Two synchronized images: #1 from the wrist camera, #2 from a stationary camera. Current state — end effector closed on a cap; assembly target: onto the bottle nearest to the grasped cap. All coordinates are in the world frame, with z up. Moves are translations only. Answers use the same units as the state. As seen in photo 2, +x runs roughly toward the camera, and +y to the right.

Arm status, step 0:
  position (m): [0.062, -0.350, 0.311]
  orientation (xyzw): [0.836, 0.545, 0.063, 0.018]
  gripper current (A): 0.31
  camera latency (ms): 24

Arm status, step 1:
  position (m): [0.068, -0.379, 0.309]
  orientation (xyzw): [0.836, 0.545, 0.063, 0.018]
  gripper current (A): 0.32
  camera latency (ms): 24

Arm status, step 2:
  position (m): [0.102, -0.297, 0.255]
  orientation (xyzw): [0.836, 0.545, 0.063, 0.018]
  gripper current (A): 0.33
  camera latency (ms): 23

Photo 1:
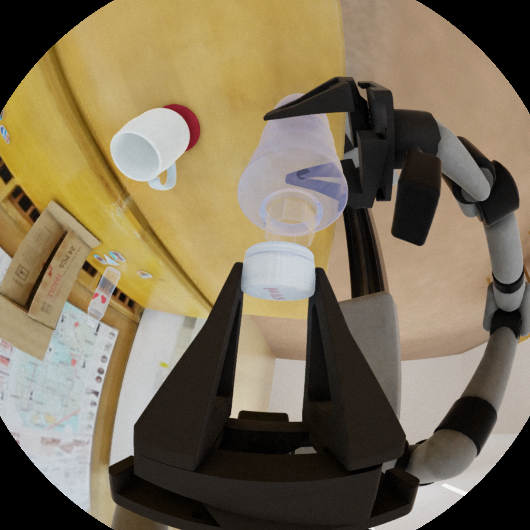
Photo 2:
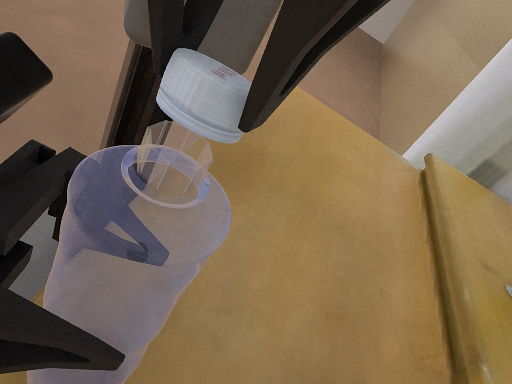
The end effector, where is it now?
[0.102, -0.297, 0.255]
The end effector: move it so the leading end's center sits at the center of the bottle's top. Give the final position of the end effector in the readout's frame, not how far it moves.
[0.098, -0.299, 0.239]
